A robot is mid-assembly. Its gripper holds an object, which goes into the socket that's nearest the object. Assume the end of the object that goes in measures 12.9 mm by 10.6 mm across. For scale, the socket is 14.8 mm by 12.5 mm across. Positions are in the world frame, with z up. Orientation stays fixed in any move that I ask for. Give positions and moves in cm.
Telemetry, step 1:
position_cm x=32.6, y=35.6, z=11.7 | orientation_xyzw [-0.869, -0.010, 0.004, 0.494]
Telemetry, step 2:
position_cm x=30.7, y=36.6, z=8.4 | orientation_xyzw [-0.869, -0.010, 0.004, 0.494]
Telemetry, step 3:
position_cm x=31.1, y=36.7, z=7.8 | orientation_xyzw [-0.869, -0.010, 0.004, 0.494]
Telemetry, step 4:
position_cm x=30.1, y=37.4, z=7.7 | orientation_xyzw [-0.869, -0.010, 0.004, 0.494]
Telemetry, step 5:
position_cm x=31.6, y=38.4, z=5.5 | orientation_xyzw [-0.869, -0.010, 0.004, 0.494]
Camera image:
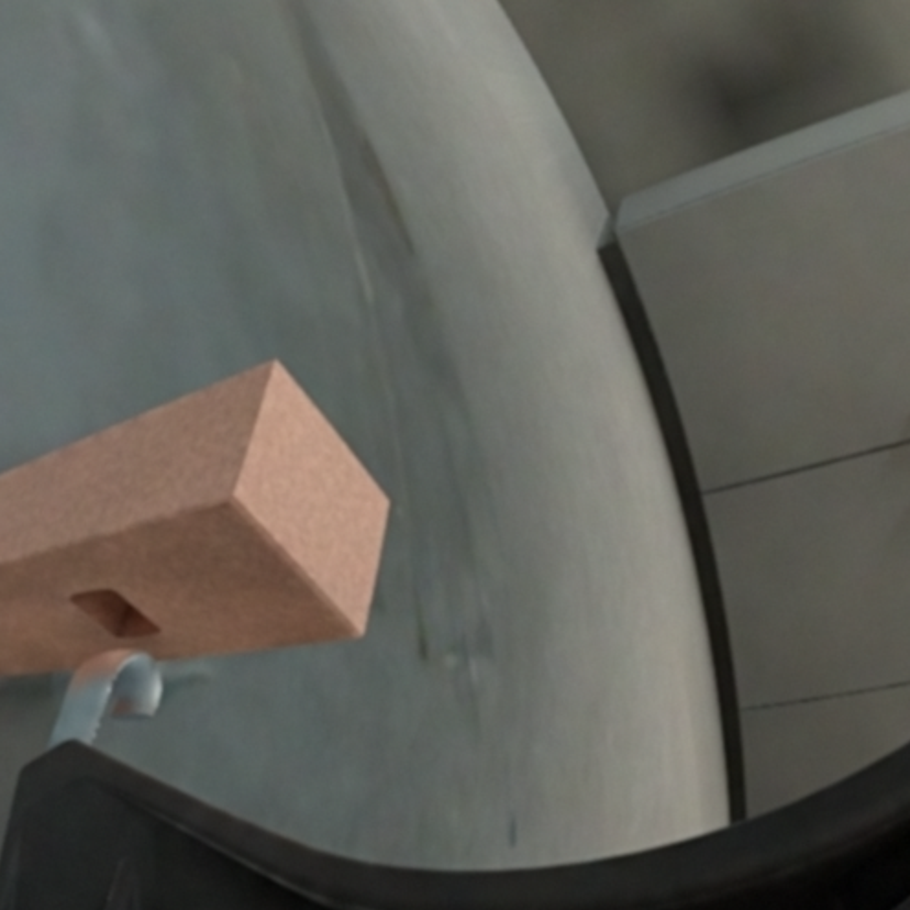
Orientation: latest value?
[-0.869, -0.010, 0.004, 0.494]
